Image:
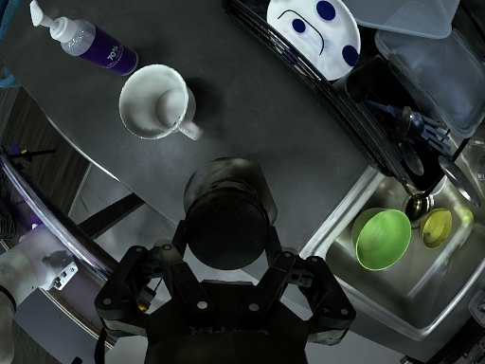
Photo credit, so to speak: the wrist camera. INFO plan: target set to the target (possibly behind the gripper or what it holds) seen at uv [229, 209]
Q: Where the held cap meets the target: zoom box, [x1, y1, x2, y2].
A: [140, 140, 290, 290]
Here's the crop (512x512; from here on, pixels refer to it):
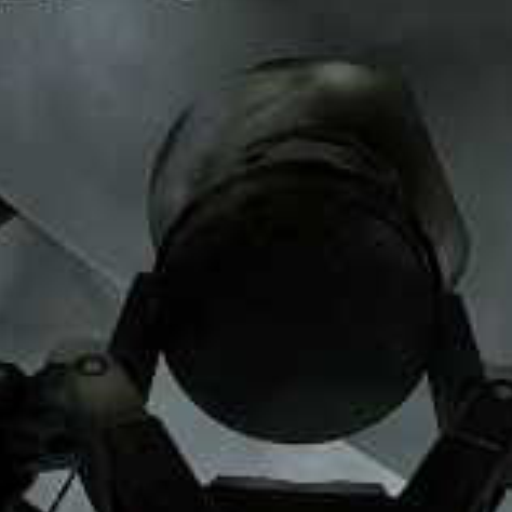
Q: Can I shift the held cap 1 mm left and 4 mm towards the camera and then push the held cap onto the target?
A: Not yet. Swing the held cap's tail end 4.8° left, pivoting on its leading end. Then make that move, and guide it straight on.
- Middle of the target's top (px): (305, 237)
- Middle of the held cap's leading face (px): (297, 298)
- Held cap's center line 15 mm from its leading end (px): (296, 323)
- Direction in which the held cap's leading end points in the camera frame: [-0.06, -0.22, 0.97]
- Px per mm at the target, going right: 3.4
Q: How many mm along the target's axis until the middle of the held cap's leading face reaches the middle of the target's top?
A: Hard to tell at this size: about 26 to 51 mm. A closer look would help.
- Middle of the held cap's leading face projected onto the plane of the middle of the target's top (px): (307, 249)
